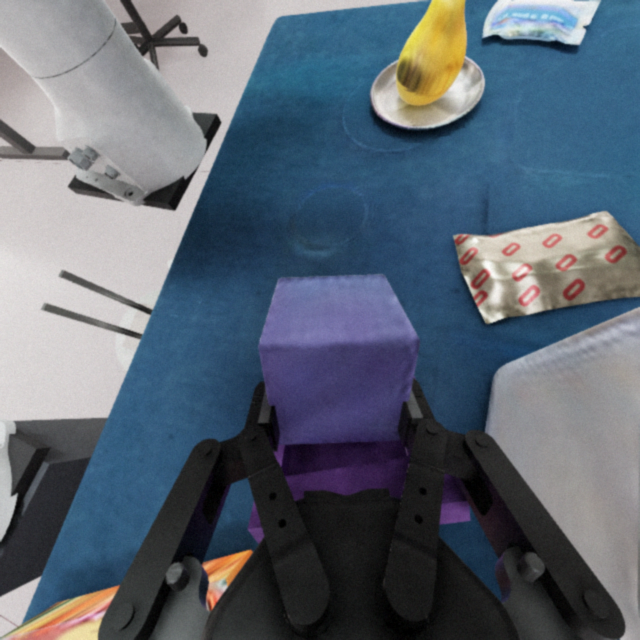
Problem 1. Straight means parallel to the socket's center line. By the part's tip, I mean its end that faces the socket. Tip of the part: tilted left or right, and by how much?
Left by 13°
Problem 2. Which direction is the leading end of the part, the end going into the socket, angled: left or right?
left
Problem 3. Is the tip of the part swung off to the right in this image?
No.
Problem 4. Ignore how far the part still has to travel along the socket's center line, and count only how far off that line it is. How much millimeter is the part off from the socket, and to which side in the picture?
1.4 mm to the right
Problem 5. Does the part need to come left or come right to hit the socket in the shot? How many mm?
Left, 1.4 mm
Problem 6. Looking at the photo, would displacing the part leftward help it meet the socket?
Yes
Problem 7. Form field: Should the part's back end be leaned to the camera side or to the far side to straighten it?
The back end should be leaned 8° to the far side.
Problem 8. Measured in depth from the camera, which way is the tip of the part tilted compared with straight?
Away from the camera
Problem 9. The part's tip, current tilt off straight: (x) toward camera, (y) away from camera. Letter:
y
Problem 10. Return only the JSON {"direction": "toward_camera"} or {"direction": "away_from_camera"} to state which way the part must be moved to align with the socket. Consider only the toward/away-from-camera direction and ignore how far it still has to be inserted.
{"direction": "toward_camera"}
